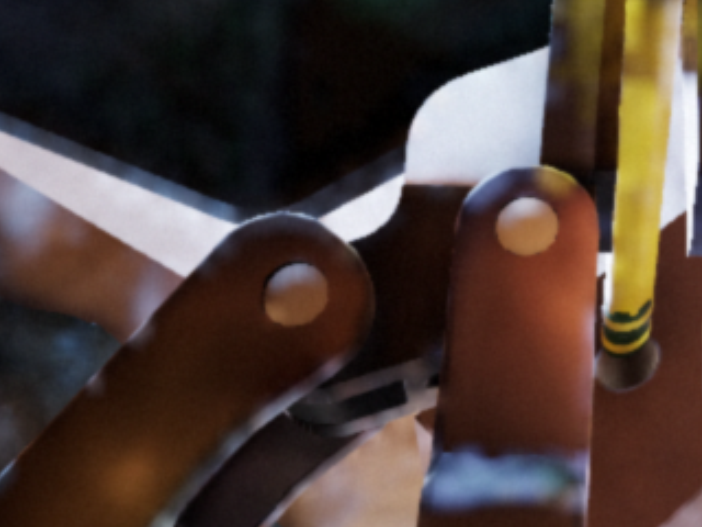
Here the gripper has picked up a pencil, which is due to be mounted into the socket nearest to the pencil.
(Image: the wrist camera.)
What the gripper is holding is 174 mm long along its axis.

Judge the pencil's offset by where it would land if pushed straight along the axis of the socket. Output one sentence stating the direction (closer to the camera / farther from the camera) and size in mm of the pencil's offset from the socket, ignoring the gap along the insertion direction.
The pencil is 1.9 mm farther from the camera.
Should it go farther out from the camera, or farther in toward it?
Farther in toward the camera, 1.9 mm.
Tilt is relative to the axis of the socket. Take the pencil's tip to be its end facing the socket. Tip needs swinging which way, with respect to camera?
Toward the camera.
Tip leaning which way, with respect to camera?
Away from the camera.
